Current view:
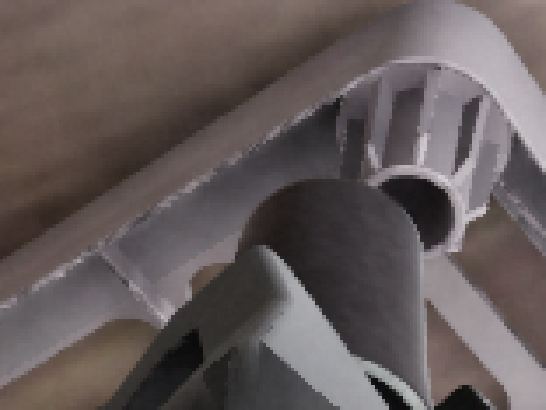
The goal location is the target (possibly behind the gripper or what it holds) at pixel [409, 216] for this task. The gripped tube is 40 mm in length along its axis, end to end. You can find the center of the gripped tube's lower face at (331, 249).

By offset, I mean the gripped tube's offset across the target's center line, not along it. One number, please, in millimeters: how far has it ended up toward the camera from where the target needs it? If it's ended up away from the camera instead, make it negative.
-4.2 mm
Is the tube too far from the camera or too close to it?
Too far from the camera, by 4.2 mm.
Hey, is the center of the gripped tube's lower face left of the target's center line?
yes
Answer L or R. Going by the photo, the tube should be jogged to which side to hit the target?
R
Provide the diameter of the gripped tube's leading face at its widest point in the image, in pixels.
183 px
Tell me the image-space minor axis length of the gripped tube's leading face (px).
153 px
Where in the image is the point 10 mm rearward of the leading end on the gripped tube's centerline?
(326, 295)
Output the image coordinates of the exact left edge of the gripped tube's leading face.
(240, 232)
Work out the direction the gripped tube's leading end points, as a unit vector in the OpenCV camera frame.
[-0.04, -0.46, 0.89]
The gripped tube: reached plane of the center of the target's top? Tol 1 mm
no
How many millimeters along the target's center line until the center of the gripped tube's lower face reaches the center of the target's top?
4.9 mm
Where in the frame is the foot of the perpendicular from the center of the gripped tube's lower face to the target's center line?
(404, 237)
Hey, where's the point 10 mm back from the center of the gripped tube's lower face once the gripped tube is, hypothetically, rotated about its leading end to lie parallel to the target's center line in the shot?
(318, 294)
